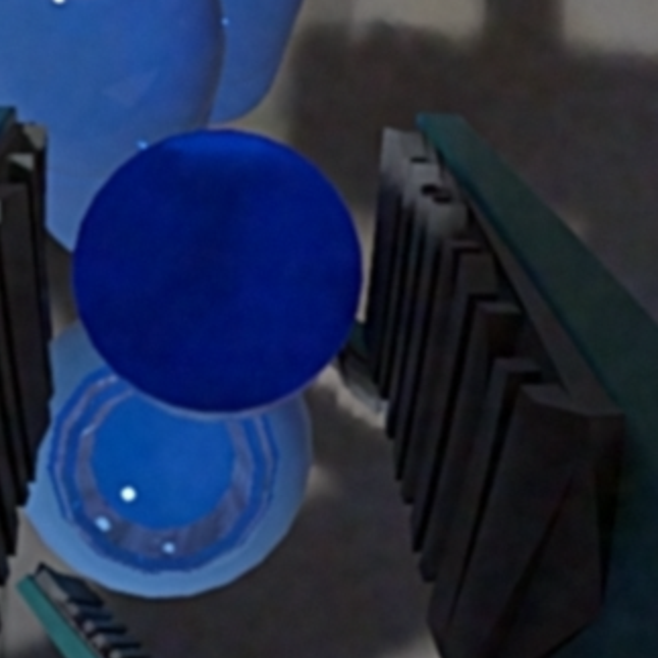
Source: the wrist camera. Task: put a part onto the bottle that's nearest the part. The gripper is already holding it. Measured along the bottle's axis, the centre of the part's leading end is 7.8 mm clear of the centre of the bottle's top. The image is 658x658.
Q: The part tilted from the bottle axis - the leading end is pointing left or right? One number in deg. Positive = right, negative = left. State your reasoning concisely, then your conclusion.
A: Leading end at [217, 289]
10 mm back along its center line: [217, 270]
If it were straight, that would be at [224, 274]
The difference has a component of 6.9 px left
At about 10.2 px/mm, that's 6.9 / 10.2 = 0.7 mm
Its rear end leans asin(0.7 / 10) = 4° that way, so its leading end points right
So: 4

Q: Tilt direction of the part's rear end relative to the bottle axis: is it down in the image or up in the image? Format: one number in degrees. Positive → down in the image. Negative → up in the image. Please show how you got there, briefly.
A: Leading end at [217, 289]
10 mm back along its center line: [217, 270]
If it were straight, that would be at [224, 274]
The difference has a component of 4.5 px up in the image
At about 10.1 px/mm, that's 4.5 / 10.1 = 0.4 mm
Its rear end leans asin(0.4 / 10) = 2° that way, so its leading end points down in the image
So: -2

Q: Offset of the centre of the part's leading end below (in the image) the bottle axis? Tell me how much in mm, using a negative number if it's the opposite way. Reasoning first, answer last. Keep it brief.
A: Leading end at [217, 289], bottle at [164, 470]
Gap along the axis ≈ 7.8 mm
Pushed straight on, it lands at [212, 298]
Its miss has a component of 173.7 px up in the image
Scale that way ≈ 8.49 px/mm
Offset = 173.7 / 8.49 = 20.5 mm
So: -20.5
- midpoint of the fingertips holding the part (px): [215, 232]
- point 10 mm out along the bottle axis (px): [165, 478]
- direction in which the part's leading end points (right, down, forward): [-0.03, 0.23, 0.97]
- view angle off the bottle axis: 5°
